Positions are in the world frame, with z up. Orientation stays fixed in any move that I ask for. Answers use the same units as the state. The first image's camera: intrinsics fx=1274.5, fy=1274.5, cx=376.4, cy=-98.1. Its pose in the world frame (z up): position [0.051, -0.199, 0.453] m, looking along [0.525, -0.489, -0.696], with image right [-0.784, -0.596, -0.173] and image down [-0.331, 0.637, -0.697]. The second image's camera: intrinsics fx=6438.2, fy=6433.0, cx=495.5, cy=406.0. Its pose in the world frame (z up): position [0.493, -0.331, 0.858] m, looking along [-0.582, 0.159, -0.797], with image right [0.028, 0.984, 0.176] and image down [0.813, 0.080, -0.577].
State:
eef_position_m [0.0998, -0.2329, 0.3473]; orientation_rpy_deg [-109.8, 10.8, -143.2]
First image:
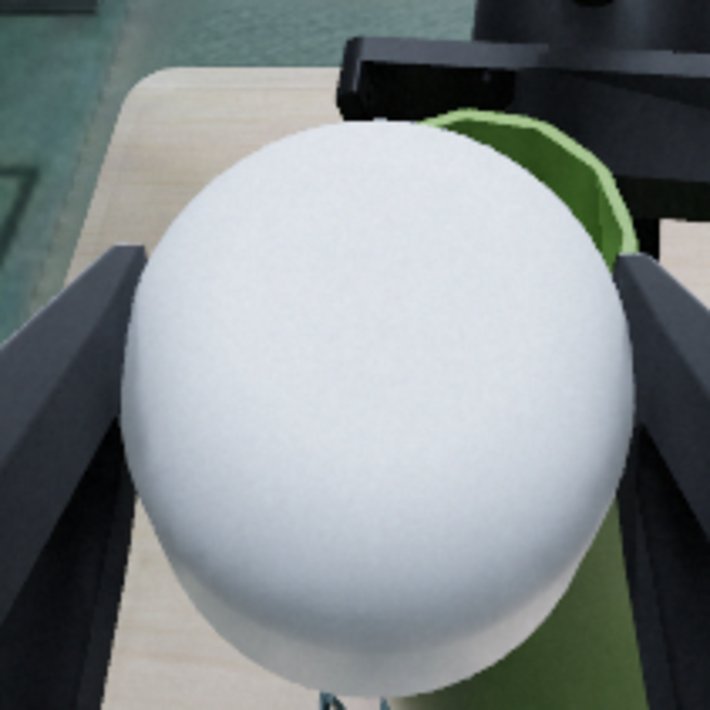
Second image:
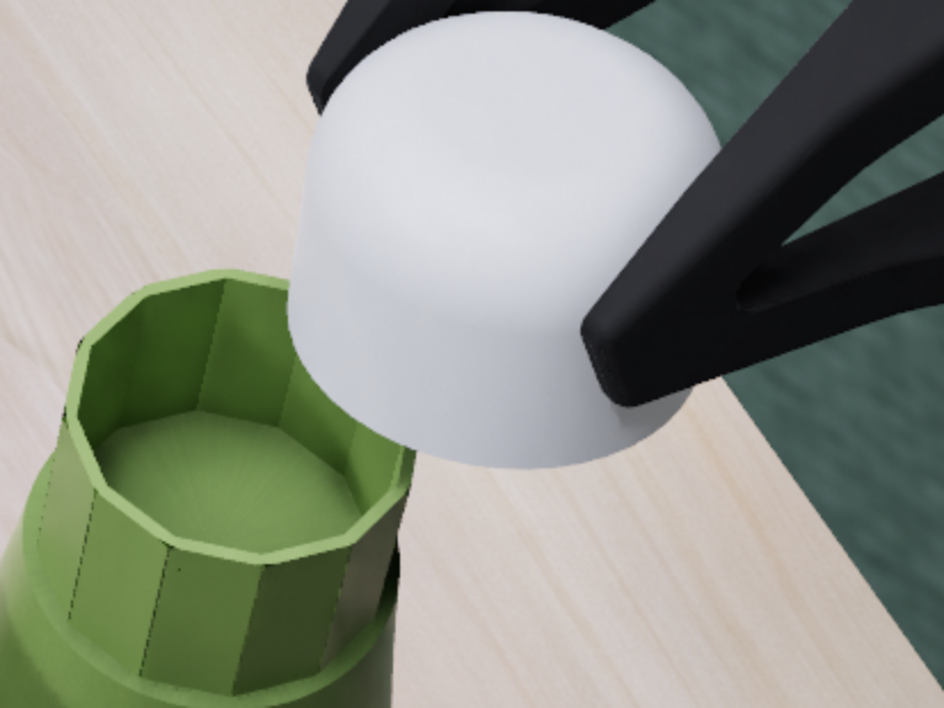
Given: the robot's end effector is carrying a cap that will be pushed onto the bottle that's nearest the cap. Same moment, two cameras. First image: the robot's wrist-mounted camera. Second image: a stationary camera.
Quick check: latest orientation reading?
[-109.8, 10.8, -143.2]

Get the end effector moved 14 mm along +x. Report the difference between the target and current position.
[0.0140, 0.0000, 0.0000]
